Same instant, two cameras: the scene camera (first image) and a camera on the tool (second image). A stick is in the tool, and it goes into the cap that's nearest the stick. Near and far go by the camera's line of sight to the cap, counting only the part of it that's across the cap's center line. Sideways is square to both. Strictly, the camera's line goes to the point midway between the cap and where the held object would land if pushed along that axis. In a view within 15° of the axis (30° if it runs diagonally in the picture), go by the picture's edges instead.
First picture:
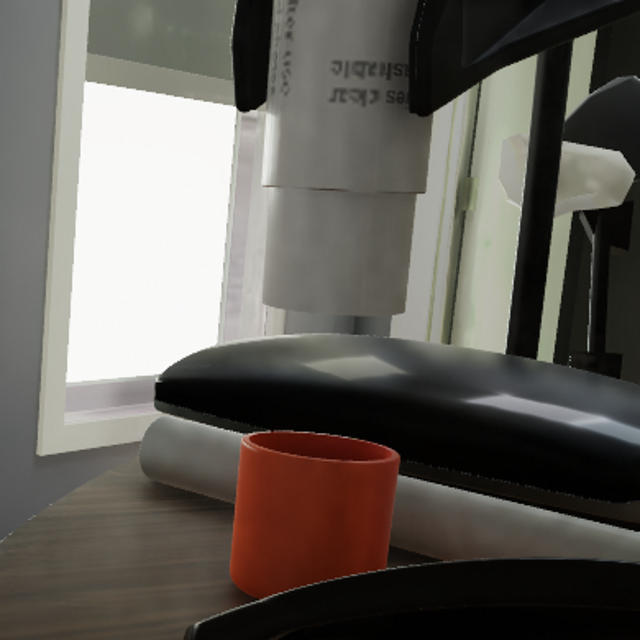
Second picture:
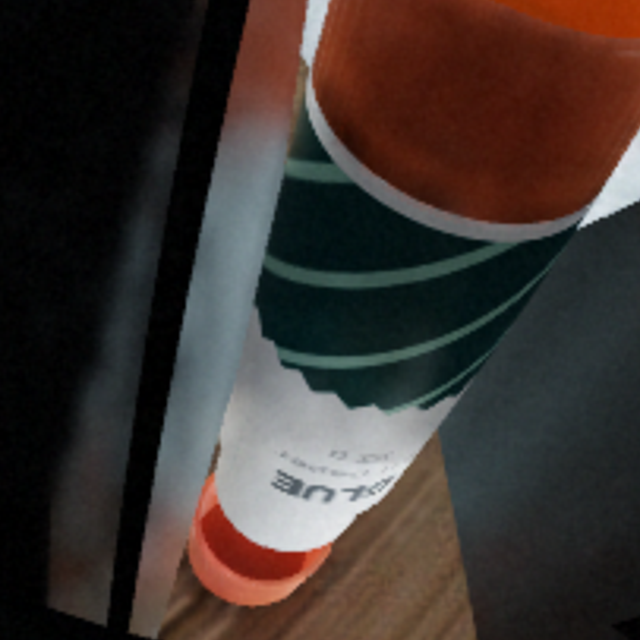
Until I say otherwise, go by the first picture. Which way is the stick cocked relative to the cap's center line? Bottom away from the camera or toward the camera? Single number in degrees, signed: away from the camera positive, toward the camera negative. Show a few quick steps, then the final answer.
If it were straight, the stick would be seen about 87° from end-on
It's seen about 84° from end-on
Its back end leans 87 - 84 = 3° toward the camera, so its bottom points away from the camera
Answer: 3
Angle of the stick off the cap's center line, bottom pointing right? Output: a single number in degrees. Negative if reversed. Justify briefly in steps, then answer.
Bottom at (332, 306)
30 mm back along its center line: (347, 121)
If it were straight, that would be at (352, 122)
The difference has a component of 4.7 px left
At about 6.27 px/mm, that's 4.7 / 6.27 = 0.7 mm
Its back end leans asin(0.7 / 30) = 1° that way, so its bottom points right
Answer: 1
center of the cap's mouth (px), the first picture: (320, 445)
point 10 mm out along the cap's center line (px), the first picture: (326, 387)
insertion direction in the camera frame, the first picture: [-0.08, 0.99, 0.14]
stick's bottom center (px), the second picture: (288, 482)
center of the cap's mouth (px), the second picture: (265, 519)
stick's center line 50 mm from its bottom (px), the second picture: (370, 314)
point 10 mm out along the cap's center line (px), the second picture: (273, 504)
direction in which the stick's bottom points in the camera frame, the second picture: [-0.21, 0.73, 0.65]
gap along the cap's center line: 23.6 mm
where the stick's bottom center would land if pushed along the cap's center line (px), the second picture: (267, 520)
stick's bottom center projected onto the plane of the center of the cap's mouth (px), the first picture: (317, 445)
